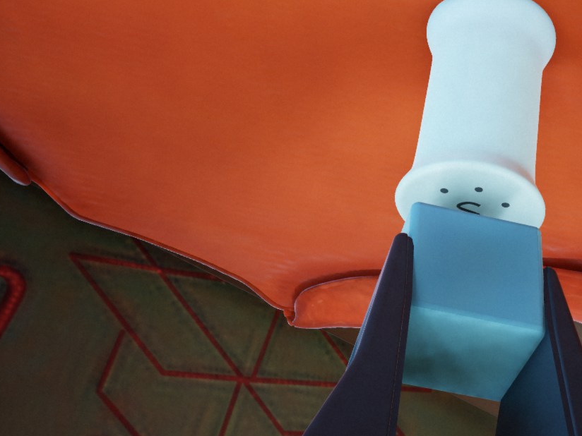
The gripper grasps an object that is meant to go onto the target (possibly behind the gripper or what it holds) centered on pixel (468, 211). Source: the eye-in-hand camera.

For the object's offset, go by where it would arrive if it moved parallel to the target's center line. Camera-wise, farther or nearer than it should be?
Nearer
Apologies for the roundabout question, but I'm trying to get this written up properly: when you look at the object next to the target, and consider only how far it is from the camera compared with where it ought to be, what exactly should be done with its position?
Move it farther from the camera
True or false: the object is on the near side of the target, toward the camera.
True
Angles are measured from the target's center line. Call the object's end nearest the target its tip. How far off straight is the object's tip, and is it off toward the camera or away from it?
7°, away from the camera
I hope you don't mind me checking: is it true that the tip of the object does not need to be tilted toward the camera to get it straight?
No
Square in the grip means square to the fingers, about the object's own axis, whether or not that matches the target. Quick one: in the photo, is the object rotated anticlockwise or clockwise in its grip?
It's rotated anticlockwise in its grip.
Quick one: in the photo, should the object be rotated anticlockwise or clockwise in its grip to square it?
It should be rotated clockwise in its grip.
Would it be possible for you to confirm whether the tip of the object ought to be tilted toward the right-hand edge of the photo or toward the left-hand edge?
It ought to be tilted toward the right-hand edge.
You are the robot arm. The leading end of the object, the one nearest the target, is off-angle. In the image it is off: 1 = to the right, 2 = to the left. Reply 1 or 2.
2
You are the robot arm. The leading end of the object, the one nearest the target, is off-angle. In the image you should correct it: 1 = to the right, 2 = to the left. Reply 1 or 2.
1
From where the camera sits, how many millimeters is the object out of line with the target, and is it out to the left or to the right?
1 mm, to the left
